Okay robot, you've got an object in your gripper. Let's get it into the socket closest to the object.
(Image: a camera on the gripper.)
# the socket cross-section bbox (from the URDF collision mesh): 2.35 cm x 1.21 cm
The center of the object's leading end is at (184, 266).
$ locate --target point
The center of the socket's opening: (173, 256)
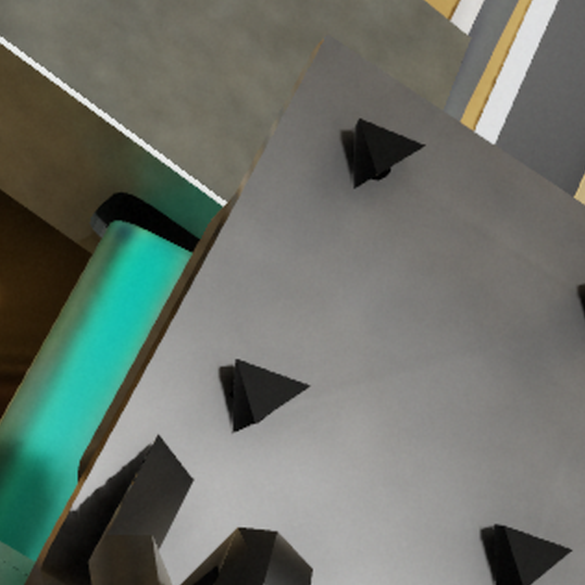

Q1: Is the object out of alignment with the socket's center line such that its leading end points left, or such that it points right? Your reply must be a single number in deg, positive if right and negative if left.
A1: 0.5
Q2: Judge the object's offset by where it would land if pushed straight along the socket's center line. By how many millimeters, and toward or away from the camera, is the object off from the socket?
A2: 0.8 mm away from the camera.
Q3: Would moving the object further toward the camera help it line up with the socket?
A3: Yes
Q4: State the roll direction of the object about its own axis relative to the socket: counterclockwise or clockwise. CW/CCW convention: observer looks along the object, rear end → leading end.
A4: counterclockwise
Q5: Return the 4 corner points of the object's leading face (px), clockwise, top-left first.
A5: (122, 206), (270, 283), (244, 324), (102, 251)
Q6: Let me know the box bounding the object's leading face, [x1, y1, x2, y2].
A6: [102, 206, 270, 324]
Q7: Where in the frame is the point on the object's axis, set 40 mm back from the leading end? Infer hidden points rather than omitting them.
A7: (60, 513)
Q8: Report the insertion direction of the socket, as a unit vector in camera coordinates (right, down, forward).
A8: [0.37, -0.75, 0.55]
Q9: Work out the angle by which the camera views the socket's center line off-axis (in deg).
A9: 53.4°
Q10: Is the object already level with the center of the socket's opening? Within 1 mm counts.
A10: yes
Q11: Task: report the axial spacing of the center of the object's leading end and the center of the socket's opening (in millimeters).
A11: 0.2 mm
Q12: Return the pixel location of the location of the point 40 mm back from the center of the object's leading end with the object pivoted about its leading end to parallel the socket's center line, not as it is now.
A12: (62, 515)
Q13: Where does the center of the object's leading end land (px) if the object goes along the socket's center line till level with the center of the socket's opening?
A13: (185, 266)
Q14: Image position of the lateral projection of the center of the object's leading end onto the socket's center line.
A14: (173, 257)
